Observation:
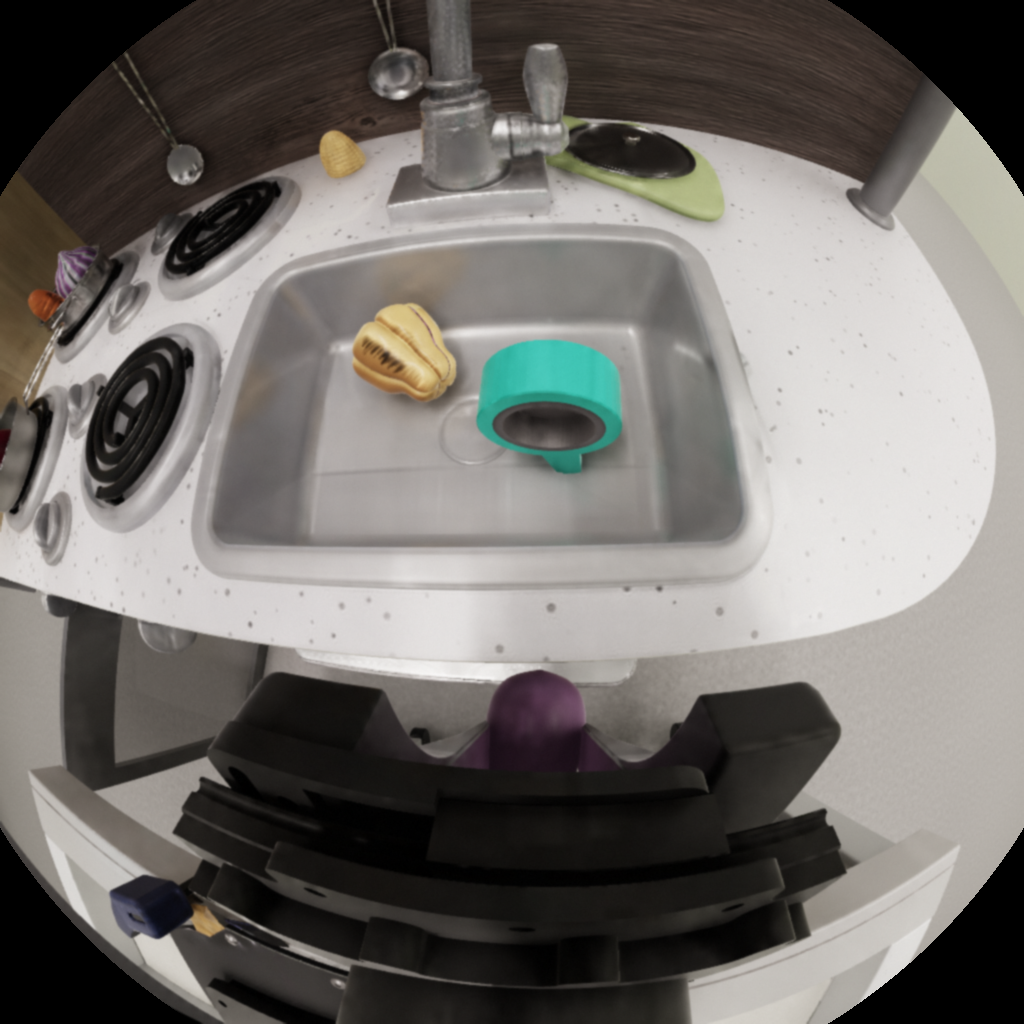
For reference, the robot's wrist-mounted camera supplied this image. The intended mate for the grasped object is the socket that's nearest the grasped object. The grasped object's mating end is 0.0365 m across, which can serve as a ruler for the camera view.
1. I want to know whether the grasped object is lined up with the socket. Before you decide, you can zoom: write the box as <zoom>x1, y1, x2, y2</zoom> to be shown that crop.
<zoom>320, 300, 900, 880</zoom>
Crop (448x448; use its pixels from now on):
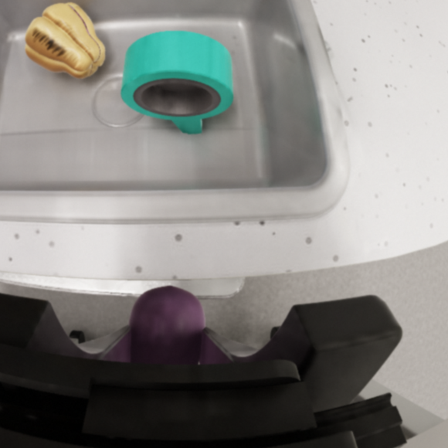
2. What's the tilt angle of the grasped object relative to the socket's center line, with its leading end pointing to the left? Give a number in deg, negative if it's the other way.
-1
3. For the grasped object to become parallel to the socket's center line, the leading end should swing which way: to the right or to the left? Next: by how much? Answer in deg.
Left, 1°
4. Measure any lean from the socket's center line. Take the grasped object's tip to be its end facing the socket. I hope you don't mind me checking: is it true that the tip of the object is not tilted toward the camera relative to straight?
Yes
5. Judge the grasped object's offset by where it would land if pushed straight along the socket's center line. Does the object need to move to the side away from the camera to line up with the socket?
No
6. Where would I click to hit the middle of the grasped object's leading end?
[170, 285]
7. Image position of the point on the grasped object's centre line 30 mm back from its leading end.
[165, 343]
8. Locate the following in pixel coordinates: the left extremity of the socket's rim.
[140, 98]
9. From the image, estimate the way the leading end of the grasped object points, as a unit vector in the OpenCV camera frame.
[0.08, -0.96, 0.27]
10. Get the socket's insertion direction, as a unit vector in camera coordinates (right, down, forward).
[0.07, -0.97, 0.24]
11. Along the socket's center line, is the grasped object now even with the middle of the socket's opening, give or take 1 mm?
No
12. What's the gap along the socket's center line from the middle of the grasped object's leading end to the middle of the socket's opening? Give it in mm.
96.4 mm
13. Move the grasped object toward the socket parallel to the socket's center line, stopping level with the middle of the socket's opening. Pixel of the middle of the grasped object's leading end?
[180, 101]
